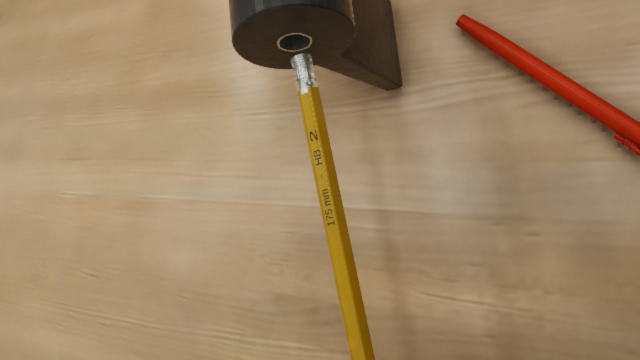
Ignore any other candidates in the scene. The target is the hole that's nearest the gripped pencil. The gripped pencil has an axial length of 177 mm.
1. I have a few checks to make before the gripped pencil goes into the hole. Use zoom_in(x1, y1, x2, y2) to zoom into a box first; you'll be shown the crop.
zoom_in(210, 0, 370, 160)
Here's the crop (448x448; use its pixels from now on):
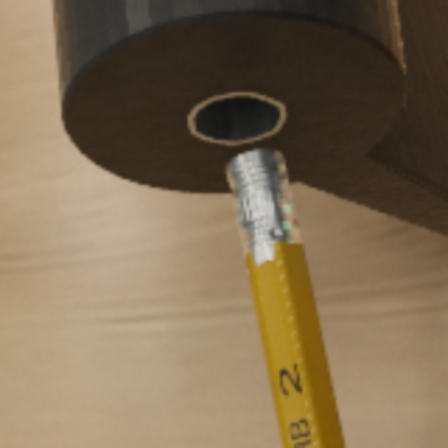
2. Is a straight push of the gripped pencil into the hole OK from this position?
Not yet. Swing the gripped pencil's rear end 5 degrees to the left, pivoting on its leading end. Shift the gripped pencil 2 mm to the left and 6 mm away from the viewer. Then slide it straight in.
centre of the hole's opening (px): [237, 119]
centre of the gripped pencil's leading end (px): [254, 164]
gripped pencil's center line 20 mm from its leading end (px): [285, 314]
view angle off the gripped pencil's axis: 64 degrees
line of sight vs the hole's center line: 62 degrees
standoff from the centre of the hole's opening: 9 mm
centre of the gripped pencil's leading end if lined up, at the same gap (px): [244, 185]
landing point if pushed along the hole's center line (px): [247, 96]
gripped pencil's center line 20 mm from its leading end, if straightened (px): [271, 316]
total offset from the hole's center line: 6 mm
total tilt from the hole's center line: 5 degrees
